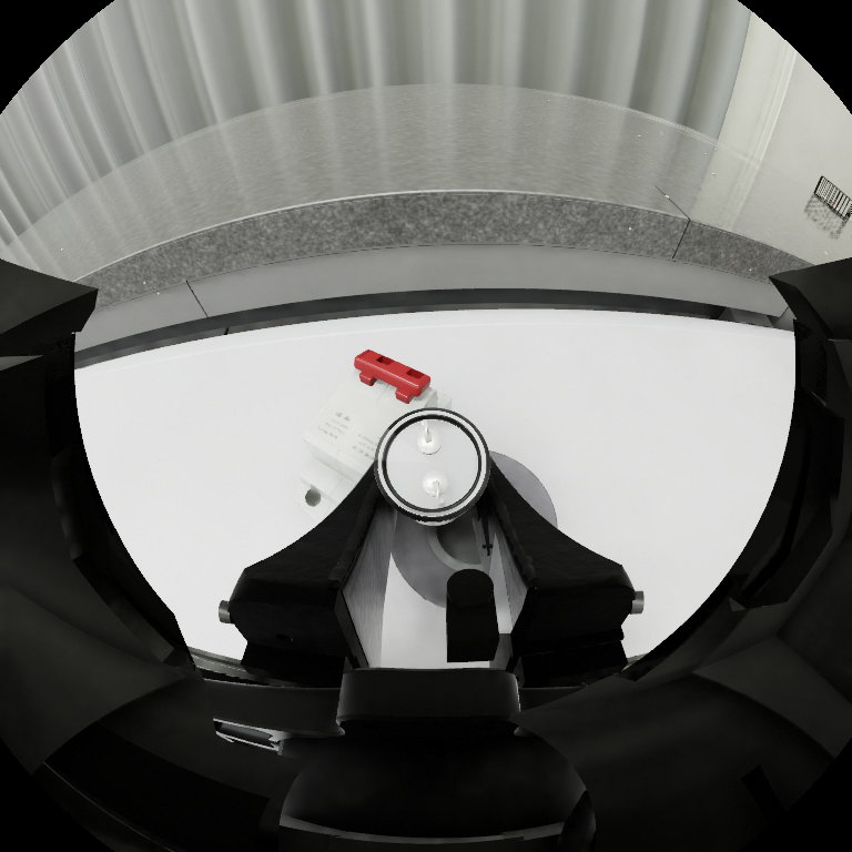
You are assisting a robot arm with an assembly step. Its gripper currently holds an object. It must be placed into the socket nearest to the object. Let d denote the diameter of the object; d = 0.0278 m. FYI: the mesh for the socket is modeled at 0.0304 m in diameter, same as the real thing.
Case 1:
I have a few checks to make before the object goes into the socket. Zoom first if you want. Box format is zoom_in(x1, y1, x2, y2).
zoom_in(240, 370, 570, 700)
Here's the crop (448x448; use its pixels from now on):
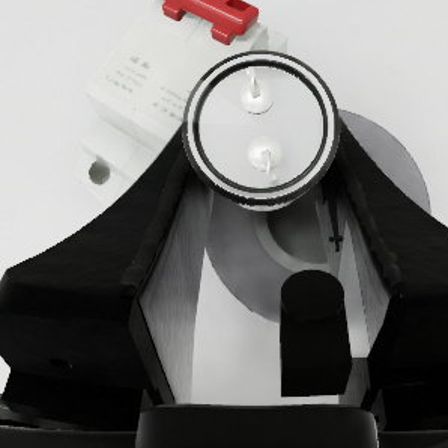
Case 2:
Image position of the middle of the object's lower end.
(263, 157)
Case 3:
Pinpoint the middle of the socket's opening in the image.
(318, 211)
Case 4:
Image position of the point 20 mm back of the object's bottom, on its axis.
(262, 145)
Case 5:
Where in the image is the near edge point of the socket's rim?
(311, 263)
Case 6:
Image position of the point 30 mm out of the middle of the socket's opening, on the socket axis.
(329, 181)
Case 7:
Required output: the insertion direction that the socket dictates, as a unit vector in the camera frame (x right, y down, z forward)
[0.04, 0.49, 0.87]
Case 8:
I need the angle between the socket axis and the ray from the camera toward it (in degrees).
15
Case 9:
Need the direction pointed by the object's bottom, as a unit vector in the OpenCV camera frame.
[0.03, 0.29, 0.96]
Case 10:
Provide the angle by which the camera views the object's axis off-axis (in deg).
7
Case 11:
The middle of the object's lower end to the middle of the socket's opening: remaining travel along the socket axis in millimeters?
Unclear when looking along the axis: about 5 to 21 mm. A look from the side would settle it.
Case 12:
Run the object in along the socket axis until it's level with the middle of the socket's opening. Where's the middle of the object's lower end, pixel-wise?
(264, 179)
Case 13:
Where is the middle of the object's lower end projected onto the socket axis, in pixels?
(325, 194)
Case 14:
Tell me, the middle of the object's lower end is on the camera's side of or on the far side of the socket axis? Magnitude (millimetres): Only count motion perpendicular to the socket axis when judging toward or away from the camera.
7.7 mm to the far side
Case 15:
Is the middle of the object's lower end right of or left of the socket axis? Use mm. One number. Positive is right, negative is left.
-17.1
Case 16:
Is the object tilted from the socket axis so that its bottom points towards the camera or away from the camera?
away
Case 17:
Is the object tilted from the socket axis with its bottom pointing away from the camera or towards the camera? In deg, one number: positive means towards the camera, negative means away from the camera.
-12
